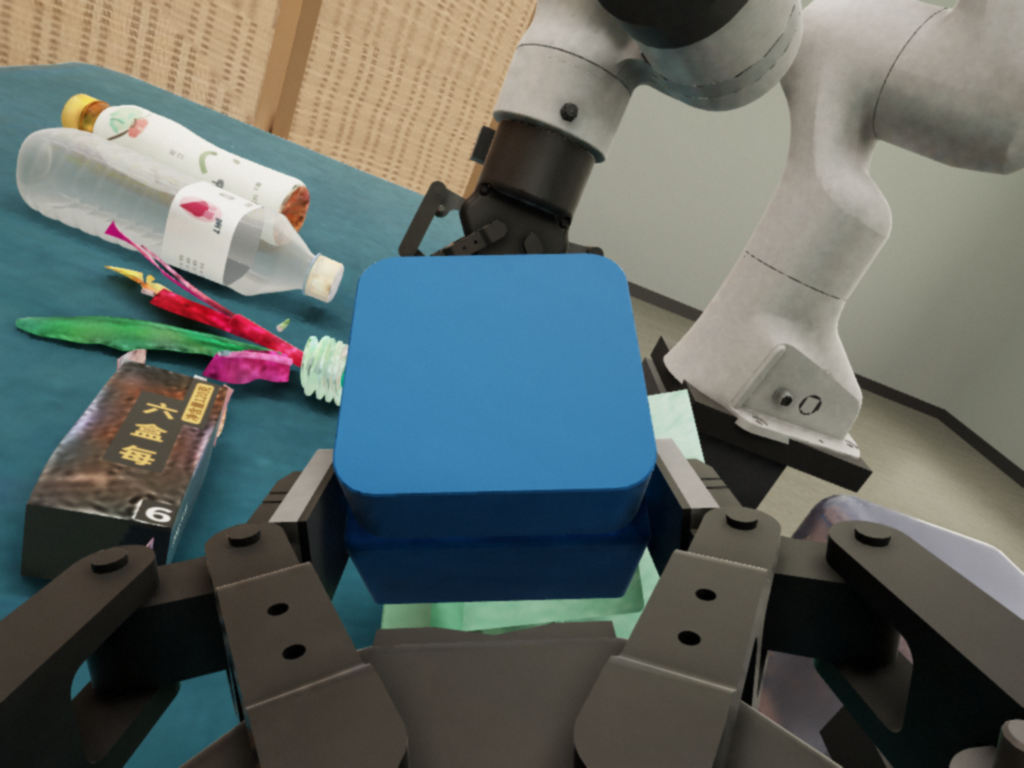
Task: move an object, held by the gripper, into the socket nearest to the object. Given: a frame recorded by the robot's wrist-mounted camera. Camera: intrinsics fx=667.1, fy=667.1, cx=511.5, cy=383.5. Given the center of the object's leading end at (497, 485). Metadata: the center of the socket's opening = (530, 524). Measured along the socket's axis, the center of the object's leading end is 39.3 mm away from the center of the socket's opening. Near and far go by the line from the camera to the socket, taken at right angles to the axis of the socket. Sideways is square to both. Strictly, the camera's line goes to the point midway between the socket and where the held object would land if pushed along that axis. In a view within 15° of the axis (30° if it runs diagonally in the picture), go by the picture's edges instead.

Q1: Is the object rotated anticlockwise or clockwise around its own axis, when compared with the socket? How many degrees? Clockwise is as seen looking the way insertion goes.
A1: 0°
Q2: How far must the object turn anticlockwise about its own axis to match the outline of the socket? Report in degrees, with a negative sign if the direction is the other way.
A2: 0
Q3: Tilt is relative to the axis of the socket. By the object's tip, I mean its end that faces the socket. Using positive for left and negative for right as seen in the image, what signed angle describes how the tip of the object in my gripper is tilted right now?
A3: 11°
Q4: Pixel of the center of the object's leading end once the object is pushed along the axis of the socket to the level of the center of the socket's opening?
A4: (530, 547)
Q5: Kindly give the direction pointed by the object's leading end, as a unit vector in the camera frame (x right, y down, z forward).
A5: [0.00, 0.57, 0.82]
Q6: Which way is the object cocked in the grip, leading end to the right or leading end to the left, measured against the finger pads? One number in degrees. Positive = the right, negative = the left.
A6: -1
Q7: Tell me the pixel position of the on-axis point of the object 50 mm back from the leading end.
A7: (494, 385)
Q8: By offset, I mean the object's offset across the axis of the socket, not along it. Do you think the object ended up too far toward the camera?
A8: Yes
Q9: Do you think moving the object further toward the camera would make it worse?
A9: Yes
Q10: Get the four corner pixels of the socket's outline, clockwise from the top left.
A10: (441, 456), (618, 428), (645, 611), (429, 635)
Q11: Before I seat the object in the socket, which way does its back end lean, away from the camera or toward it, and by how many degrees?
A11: Toward the camera, by 11 degrees.
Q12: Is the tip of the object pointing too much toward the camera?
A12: No
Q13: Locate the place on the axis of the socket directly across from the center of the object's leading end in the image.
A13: (499, 460)
